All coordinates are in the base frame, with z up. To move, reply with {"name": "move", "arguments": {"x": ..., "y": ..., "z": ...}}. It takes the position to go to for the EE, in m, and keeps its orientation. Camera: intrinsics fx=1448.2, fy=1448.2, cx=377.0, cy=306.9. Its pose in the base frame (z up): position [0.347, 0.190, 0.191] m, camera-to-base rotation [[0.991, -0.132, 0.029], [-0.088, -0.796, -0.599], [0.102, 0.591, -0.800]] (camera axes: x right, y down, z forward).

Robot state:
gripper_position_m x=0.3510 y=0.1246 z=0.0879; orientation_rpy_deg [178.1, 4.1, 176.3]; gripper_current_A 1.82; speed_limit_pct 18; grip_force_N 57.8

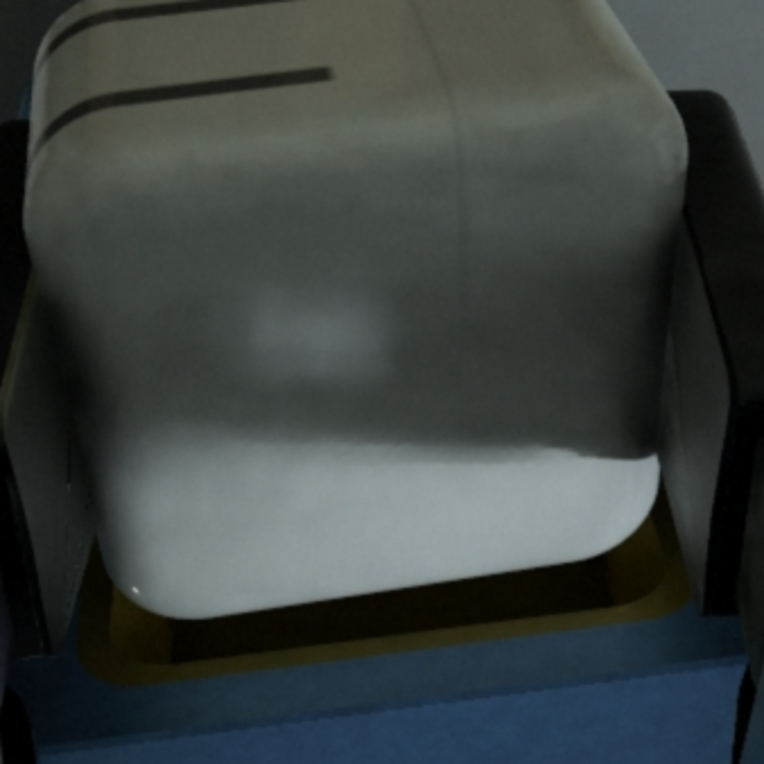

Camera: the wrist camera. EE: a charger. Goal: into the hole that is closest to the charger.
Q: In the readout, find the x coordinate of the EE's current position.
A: 0.3510
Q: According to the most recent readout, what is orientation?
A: [178.1, 4.1, 176.3]
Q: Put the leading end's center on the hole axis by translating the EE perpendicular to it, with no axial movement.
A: {"name": "move", "arguments": {"x": 0.3515, "y": 0.1246, "z": 0.0863}}
